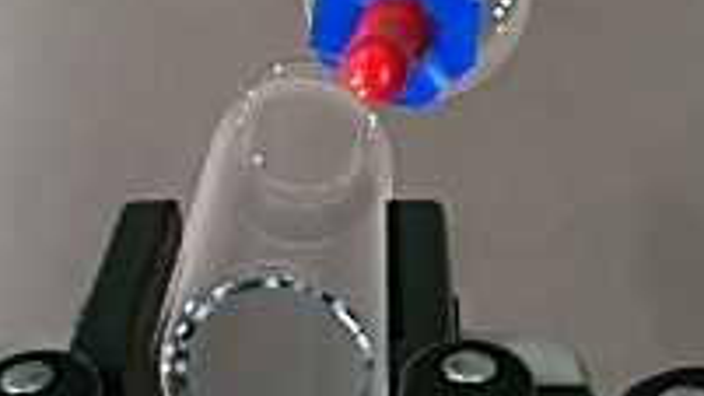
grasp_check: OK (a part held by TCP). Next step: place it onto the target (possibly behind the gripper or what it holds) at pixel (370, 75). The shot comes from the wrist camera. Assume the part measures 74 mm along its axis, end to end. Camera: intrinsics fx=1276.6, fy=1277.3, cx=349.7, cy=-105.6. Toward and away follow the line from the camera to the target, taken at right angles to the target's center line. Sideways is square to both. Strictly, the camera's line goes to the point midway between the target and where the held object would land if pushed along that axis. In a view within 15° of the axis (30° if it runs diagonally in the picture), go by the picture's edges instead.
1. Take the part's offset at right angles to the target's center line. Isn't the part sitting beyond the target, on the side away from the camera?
Yes

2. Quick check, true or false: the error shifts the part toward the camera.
False

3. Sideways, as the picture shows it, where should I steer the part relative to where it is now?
Further right

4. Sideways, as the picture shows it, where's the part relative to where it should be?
Too far left

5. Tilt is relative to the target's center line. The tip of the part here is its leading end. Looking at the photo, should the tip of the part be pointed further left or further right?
It should be pointed further right.

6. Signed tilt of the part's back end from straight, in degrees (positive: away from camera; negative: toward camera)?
+2.5°

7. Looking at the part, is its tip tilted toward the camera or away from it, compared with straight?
toward

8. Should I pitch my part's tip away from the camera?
Yes.
